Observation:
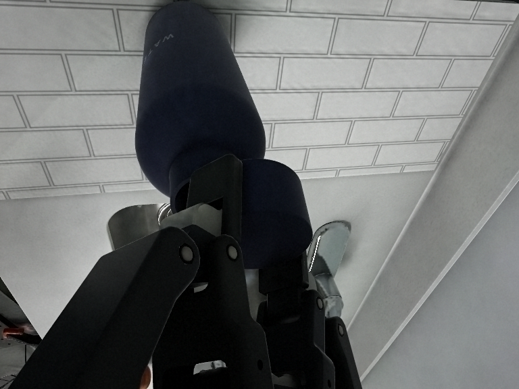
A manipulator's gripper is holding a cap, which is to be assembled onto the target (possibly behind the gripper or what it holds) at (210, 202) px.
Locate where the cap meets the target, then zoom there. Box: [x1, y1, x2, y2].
[90, 30, 340, 280]
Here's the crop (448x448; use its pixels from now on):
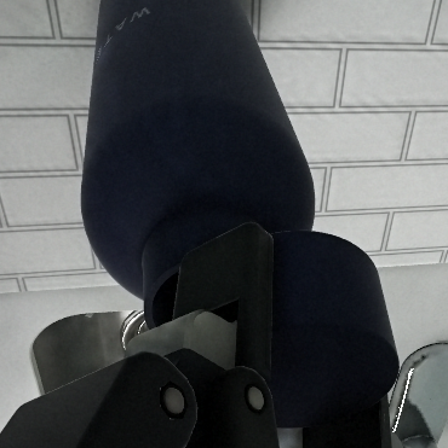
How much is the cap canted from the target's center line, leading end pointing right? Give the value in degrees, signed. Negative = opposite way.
+7
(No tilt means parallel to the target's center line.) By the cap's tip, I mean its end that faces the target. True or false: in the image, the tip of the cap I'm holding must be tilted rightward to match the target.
False
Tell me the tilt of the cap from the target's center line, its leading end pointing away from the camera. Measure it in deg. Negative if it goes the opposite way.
-7
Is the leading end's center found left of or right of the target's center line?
right
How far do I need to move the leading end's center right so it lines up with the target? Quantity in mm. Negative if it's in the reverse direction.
-19.8
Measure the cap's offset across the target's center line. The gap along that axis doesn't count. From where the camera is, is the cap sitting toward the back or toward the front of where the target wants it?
front
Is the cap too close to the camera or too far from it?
Too close
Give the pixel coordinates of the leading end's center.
(292, 291)
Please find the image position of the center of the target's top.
(216, 309)
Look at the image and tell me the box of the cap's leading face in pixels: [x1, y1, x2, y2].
[205, 228, 378, 342]
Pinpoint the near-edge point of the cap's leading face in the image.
(283, 229)
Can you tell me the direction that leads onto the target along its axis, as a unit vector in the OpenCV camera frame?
[-0.20, -0.66, 0.72]
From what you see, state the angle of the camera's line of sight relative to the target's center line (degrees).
43°
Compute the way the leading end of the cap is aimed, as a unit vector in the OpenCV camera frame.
[-0.10, -0.76, 0.64]
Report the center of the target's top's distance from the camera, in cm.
16.1 cm
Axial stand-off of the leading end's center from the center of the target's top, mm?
8.1 mm
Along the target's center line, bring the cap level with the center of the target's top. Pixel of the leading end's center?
(286, 270)
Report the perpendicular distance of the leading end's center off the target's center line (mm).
21.4 mm
